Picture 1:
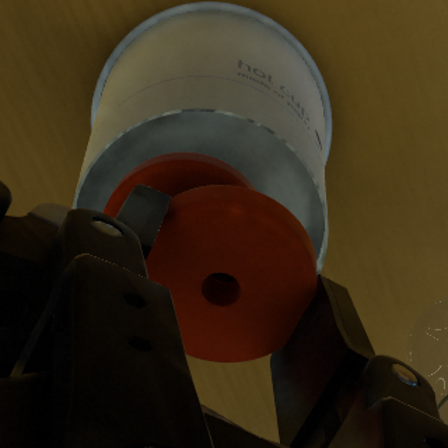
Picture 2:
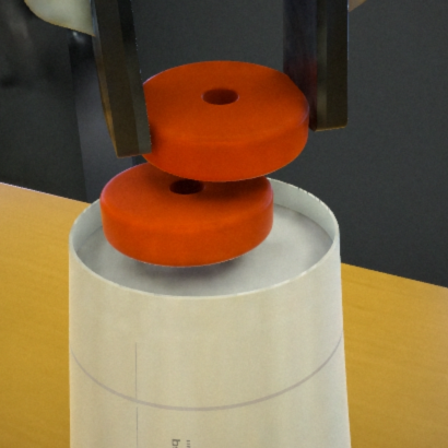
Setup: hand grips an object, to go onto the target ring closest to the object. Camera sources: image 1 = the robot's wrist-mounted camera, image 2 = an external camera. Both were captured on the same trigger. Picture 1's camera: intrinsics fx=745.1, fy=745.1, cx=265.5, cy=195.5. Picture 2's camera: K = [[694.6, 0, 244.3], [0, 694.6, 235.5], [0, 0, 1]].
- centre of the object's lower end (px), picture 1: [226, 263]
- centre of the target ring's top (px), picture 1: [183, 244]
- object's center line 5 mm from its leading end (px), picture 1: [223, 276]
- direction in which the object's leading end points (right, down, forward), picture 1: [0.07, -0.44, 0.90]
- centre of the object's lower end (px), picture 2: [221, 137]
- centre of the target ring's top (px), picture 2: [187, 185]
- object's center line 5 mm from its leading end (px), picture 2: [220, 116]
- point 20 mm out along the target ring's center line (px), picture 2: [182, 95]
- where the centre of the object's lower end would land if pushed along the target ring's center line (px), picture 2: [221, 175]
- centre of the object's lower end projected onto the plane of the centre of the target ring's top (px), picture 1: [226, 247]

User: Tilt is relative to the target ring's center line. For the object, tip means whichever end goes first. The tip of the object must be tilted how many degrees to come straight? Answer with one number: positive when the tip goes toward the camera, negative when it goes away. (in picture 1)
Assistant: -8°

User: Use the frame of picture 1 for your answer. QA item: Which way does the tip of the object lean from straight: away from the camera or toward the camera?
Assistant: The tip leans 8° toward the camera.

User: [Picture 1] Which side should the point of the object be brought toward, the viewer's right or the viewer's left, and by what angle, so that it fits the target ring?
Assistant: The viewer's left, 5°

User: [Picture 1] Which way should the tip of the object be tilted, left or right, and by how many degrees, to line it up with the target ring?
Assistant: Left, 5 degrees

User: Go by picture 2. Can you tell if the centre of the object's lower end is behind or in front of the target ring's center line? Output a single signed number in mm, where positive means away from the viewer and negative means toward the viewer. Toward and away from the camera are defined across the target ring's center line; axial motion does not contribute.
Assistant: +5.3

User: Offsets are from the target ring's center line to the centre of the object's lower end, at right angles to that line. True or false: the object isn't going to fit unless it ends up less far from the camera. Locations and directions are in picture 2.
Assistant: True
